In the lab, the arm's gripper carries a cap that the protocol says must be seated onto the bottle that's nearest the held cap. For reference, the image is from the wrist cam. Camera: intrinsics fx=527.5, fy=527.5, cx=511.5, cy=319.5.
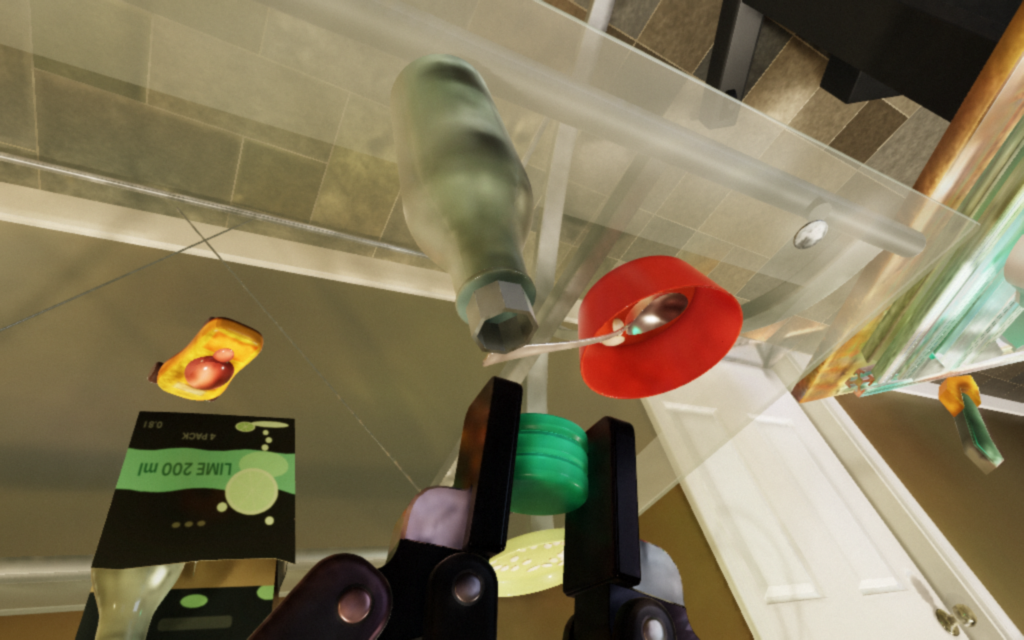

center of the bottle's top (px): [505, 332]
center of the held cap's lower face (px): [536, 437]
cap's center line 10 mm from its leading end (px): [534, 475]
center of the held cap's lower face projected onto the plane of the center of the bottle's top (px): [506, 332]
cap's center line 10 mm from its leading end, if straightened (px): [547, 473]
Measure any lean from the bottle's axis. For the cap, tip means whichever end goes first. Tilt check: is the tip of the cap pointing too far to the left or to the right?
right
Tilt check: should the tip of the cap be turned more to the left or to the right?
left
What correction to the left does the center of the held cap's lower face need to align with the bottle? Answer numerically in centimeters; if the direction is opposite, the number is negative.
0.03
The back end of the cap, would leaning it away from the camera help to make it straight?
No
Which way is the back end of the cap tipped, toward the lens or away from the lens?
Away from the lens
